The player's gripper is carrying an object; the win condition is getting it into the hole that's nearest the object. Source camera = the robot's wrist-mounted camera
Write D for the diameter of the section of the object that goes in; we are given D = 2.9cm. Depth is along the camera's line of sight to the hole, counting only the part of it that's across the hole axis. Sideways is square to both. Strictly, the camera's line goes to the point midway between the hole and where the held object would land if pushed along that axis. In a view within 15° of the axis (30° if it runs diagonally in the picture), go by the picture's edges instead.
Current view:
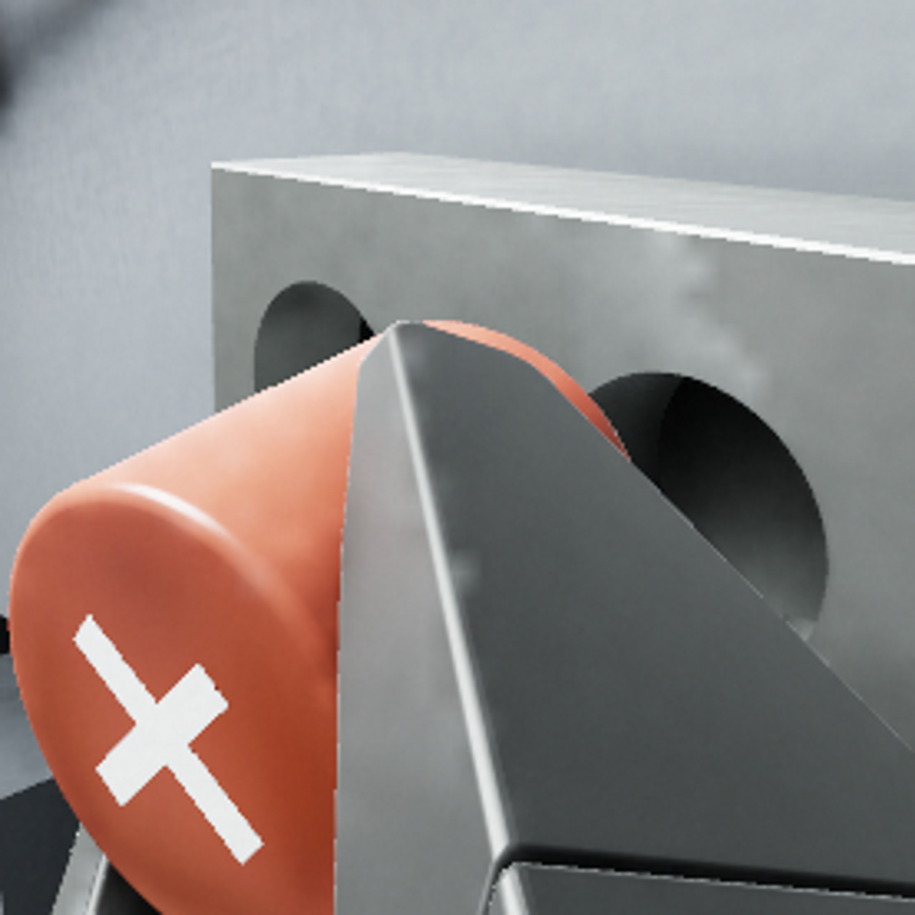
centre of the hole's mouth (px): (671, 527)
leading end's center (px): (471, 495)
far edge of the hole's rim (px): (563, 564)
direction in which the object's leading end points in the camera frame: [0.61, -0.24, 0.76]
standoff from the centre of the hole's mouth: 26.6 mm
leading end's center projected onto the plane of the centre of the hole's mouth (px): (673, 427)
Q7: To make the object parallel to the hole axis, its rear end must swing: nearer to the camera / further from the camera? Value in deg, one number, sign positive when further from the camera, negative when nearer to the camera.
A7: +8
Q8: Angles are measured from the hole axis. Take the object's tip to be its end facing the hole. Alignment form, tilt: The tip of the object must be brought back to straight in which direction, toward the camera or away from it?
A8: The tip must be brought back 8° toward the camera.
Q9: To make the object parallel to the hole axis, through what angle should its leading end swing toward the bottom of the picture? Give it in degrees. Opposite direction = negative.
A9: +12
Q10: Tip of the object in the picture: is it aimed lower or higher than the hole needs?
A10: higher
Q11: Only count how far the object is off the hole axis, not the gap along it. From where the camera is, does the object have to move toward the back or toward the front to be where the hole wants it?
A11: back
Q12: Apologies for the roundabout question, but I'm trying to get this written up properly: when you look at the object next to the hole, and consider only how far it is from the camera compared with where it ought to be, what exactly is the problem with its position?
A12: It's too close to the camera
